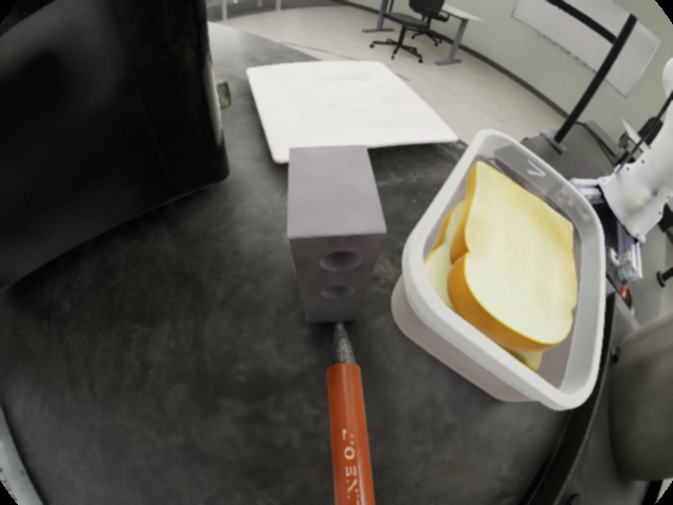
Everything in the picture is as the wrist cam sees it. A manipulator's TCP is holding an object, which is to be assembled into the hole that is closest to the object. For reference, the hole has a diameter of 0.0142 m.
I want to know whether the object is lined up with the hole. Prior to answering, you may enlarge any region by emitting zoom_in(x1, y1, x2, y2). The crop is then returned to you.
zoom_in(290, 250, 420, 380)
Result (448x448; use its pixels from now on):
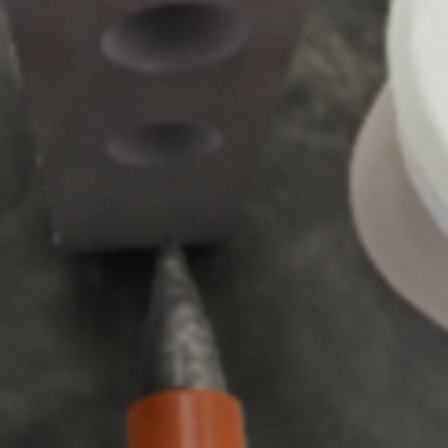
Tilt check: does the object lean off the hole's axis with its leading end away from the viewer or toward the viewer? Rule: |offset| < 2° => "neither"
away
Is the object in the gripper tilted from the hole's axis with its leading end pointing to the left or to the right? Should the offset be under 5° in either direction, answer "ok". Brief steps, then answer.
Leading end at (169, 235)
20 mm back along its center line: (182, 390)
If it were straight, that would be at (185, 402)
The difference has a component of 1.9 px to the left
At about 9.14 px/mm, that's 1.9 / 9.14 = 0.2 mm
Its back end leans asin(0.2 / 20) = 1° that way, so its leading end points to the right
Answer: ok
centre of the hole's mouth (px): (165, 145)
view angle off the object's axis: 58°
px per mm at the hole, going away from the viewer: 3.0
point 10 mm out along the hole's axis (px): (172, 223)
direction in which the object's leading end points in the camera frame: [-0.07, -0.70, 0.71]
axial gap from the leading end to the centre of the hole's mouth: 11.5 mm
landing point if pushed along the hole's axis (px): (160, 146)
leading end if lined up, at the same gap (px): (173, 234)
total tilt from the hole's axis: 16°
